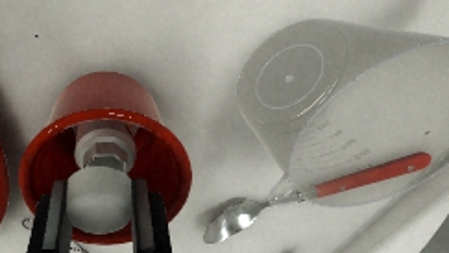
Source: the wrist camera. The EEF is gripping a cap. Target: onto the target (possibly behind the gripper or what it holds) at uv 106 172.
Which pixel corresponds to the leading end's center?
(99,189)
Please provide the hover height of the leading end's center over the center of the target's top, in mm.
23.5 mm
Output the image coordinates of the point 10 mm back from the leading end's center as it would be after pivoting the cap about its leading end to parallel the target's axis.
(99,204)
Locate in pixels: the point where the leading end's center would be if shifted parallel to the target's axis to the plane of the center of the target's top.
(100,161)
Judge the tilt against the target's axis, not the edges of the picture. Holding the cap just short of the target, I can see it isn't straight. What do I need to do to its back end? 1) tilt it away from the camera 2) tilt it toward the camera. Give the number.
2
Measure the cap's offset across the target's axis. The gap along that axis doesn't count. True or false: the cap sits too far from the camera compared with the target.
False
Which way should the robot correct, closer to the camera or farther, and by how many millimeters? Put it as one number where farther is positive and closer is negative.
+7.3 mm
